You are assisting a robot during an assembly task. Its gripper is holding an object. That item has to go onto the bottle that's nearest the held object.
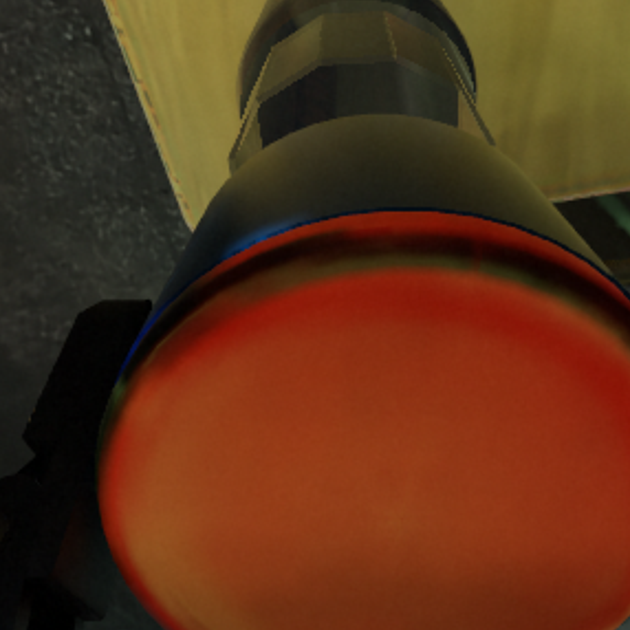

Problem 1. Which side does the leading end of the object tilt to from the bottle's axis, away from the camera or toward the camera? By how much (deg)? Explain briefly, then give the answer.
If it were straight, the object would be seen about 44° from end-on
It's seen about 31° from end-on
Its back end leans 44 - 31 = 13° toward the camera, so its leading end points away from the camera
Answer: 13° away
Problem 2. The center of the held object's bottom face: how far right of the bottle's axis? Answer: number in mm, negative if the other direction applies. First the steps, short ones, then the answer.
Leading end at (376, 294), bottle at (362, 181)
Gap along the axis ≈ 29.1 mm
Pushed straight on, it lands at (368, 199)
Its miss has a component of 4.0 px right
Scale that way ≈ 4.7 px/mm
Offset = 4.0 / 4.7 = 0.9 mm
Answer: 0.9
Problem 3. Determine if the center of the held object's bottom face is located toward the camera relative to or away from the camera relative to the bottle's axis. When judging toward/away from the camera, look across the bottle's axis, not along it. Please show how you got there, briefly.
Leading end at (376, 294), bottle at (362, 181)
Gap along the axis ≈ 29.1 mm
Pushed straight on, it lands at (368, 199)
Its miss has a component of 17.9 px away from the camera
Scale that way ≈ 3.95 px/mm
Offset = 17.9 / 3.95 = 4.5 mm
Answer: Away
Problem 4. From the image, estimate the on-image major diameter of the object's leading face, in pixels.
374
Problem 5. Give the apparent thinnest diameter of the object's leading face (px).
329
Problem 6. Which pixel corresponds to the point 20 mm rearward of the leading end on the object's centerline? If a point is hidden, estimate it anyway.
(385, 373)
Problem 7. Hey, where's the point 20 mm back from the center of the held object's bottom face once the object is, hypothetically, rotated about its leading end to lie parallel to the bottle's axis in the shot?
(385, 397)
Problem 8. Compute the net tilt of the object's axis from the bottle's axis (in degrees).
12
